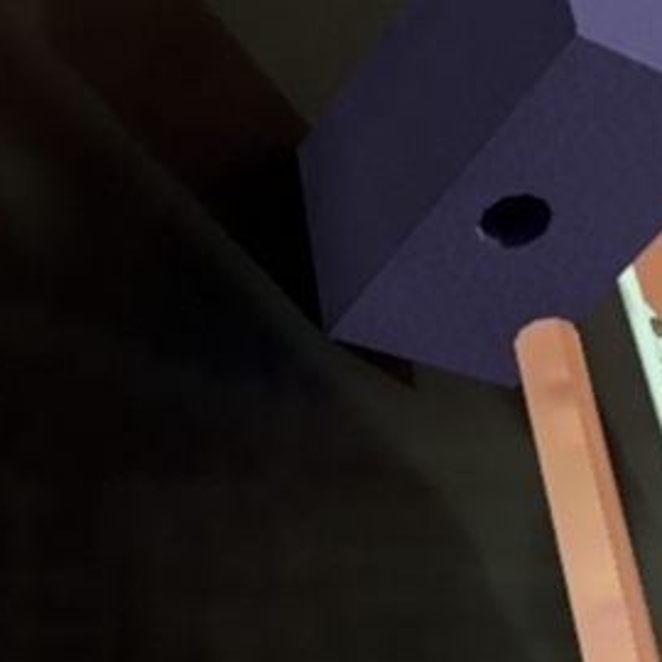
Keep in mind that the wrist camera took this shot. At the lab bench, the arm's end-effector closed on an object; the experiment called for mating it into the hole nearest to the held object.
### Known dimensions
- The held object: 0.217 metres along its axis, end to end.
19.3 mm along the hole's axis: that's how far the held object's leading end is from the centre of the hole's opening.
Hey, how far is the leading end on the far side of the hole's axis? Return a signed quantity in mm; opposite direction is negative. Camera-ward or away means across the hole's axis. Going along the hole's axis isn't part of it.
-4.1

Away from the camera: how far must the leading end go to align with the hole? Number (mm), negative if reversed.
4.1

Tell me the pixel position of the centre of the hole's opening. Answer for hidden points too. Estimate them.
(515, 221)

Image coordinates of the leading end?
(545, 338)

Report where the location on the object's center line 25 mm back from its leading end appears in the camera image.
(603, 556)

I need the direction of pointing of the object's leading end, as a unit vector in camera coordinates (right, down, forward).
[-0.23, -0.73, 0.64]

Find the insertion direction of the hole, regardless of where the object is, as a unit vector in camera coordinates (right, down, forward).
[-0.23, -0.75, 0.62]

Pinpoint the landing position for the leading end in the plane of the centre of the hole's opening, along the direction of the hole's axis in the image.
(508, 195)
